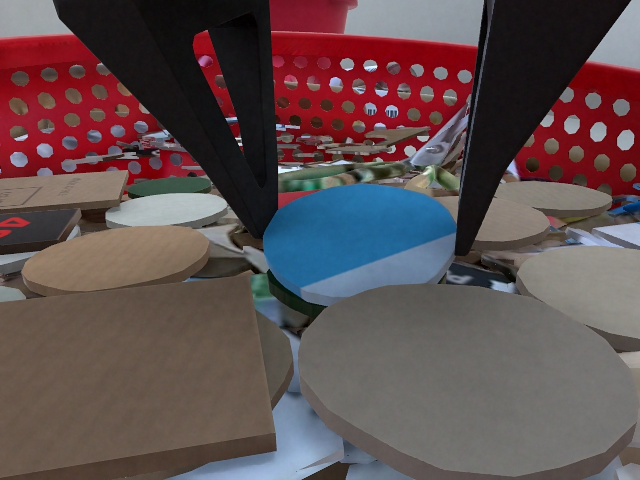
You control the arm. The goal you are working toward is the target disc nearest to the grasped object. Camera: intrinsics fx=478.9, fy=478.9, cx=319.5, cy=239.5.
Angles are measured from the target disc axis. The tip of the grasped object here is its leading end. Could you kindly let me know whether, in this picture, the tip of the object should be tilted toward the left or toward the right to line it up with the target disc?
The tip should be tilted toward the left.
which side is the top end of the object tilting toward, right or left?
left
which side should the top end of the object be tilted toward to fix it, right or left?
right
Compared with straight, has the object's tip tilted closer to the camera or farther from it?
Farther from the camera.
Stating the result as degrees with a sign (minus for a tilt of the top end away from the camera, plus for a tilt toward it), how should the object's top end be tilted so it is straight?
-16°
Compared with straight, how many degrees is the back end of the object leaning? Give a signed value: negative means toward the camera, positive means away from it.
-16°
